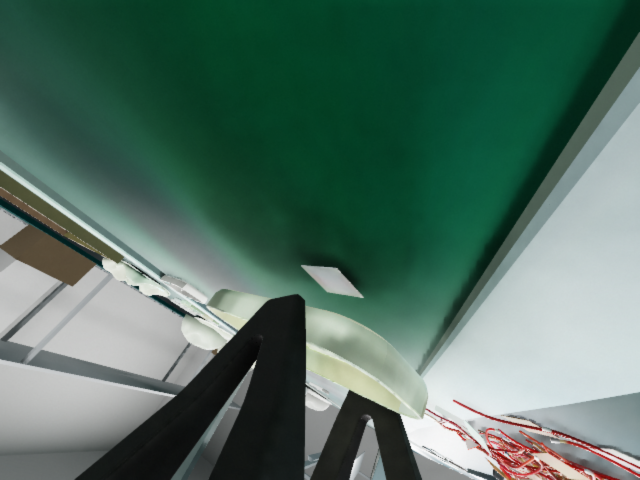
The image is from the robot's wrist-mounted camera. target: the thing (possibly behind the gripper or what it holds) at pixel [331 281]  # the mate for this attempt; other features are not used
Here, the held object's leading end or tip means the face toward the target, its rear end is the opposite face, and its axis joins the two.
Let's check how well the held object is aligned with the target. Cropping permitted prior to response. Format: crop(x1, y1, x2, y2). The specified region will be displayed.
crop(130, 150, 450, 470)
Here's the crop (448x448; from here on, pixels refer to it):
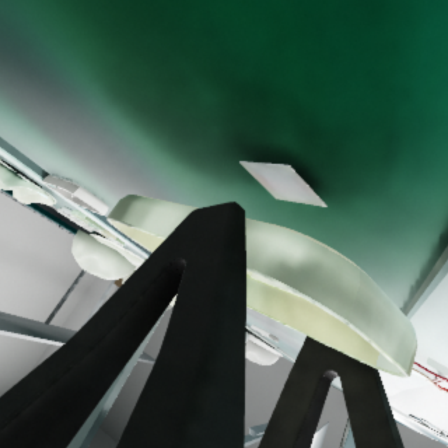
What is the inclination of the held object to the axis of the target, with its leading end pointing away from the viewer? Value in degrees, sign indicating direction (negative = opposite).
+1
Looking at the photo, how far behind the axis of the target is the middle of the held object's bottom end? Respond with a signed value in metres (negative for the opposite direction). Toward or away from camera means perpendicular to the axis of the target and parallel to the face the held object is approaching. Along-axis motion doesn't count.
+0.0028
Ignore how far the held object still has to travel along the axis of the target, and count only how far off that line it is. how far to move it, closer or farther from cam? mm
closer, 2.8 mm
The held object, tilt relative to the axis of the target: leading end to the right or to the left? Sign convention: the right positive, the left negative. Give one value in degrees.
+1
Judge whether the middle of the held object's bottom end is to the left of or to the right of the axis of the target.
left
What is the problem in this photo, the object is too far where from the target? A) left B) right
A
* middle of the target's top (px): (282, 184)
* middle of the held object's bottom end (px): (245, 250)
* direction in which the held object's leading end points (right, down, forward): [0.45, -0.75, 0.48]
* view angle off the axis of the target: 68°
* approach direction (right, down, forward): [0.44, -0.76, 0.48]
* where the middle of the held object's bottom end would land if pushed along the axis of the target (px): (278, 185)
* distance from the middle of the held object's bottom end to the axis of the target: 0.0029 m
